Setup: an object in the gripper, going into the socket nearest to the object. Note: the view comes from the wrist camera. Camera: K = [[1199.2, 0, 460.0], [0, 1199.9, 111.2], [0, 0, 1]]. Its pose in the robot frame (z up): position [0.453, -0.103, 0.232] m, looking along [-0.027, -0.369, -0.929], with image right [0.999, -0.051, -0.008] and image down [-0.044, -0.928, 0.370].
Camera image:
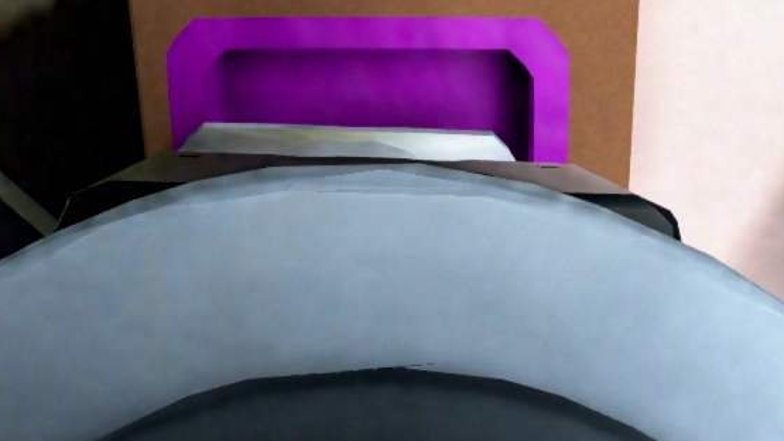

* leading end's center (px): (345, 264)
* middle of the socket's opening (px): (371, 191)
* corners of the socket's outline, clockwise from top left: (197, 48), (536, 48), (530, 321), (221, 320)
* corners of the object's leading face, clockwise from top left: (176, 117), (519, 127), (497, 395), (183, 391)
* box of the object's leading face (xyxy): [176, 117, 519, 395]
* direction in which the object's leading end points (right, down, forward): [-0.07, -0.36, 0.93]
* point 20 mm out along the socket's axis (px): (361, 249)
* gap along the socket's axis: 9.9 mm
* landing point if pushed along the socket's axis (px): (351, 234)

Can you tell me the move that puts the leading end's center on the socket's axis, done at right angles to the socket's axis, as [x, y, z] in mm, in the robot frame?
[3.9, 7.8, 0.0]

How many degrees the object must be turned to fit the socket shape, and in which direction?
4° counterclockwise

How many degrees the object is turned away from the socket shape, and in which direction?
4° clockwise

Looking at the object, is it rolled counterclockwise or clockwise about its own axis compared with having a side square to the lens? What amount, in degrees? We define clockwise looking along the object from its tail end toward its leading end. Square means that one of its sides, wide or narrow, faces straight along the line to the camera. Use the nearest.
counterclockwise, 1 degree

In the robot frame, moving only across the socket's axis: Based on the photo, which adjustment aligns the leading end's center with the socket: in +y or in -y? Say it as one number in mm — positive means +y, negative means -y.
7.8

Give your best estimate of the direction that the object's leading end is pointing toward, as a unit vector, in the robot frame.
[-0.07, -0.01, -1.00]

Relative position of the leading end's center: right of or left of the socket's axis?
left

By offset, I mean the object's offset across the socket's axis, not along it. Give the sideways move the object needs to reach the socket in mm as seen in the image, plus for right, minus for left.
+1.9 mm

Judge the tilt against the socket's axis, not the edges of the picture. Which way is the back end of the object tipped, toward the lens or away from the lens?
Toward the lens

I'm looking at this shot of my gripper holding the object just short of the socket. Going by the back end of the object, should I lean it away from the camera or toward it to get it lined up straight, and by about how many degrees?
Away from the camera, 2°

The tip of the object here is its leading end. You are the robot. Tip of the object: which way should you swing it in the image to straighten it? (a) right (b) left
a

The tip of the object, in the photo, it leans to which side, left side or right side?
left

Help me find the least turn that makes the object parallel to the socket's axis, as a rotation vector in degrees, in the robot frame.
[1, -4, 0]

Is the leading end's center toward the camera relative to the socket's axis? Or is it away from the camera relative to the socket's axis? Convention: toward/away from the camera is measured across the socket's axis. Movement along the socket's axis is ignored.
away
